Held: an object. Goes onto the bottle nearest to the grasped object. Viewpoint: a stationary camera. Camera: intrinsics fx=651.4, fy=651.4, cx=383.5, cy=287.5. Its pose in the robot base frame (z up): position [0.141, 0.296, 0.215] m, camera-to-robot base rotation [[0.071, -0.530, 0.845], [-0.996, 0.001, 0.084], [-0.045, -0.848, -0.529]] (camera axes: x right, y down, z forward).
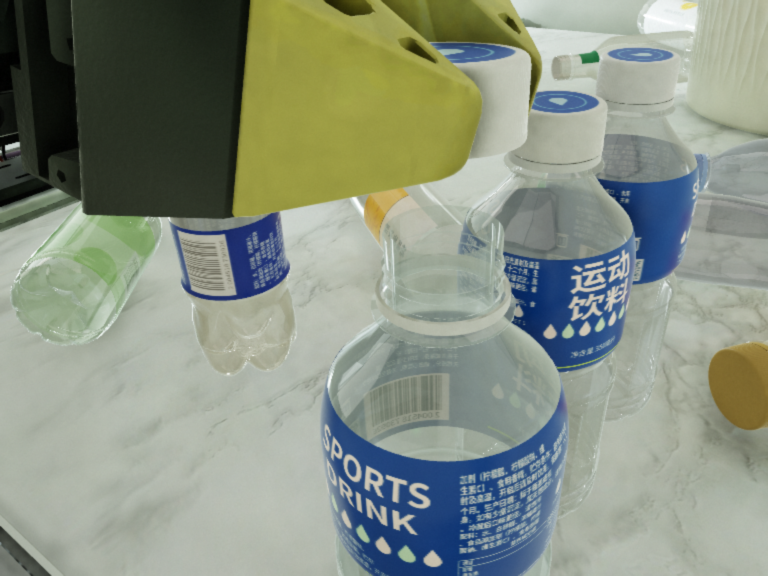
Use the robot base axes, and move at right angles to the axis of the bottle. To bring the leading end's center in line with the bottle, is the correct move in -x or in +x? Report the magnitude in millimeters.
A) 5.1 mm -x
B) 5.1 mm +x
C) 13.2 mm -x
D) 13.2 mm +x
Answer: B

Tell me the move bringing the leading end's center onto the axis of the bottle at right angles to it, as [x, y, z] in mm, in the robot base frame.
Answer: [5.1, 0.2, 0.0]

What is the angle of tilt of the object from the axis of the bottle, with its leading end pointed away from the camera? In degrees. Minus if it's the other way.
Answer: -4

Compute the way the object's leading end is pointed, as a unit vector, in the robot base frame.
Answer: [-0.07, 0.02, -1.00]

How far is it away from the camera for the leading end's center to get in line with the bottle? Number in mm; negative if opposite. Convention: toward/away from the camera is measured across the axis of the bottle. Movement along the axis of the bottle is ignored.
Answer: 5.1

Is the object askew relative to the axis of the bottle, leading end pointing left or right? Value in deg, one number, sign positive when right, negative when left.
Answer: -1

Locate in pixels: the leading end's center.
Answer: [444, 136]

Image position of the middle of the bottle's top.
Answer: [442, 230]

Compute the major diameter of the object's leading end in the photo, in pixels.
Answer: 164 px

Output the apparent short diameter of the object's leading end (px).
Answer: 43 px

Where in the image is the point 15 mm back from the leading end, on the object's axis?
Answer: [445, 53]

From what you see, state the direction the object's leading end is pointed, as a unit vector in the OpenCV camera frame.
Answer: [0.02, 0.88, 0.47]

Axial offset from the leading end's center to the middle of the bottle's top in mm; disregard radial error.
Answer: 22.7 mm

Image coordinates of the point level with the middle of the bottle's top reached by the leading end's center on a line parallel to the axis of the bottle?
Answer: [443, 241]
